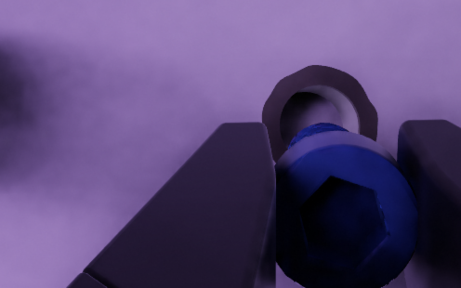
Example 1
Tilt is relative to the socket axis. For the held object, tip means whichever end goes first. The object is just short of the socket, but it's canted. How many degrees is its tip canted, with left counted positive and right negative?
-7°

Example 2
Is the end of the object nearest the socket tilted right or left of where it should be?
right

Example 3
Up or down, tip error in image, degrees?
Up 10°

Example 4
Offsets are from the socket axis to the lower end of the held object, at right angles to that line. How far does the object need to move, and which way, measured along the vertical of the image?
4 mm toward the top

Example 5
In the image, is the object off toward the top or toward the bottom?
Bottom

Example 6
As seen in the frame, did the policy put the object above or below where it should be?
Below
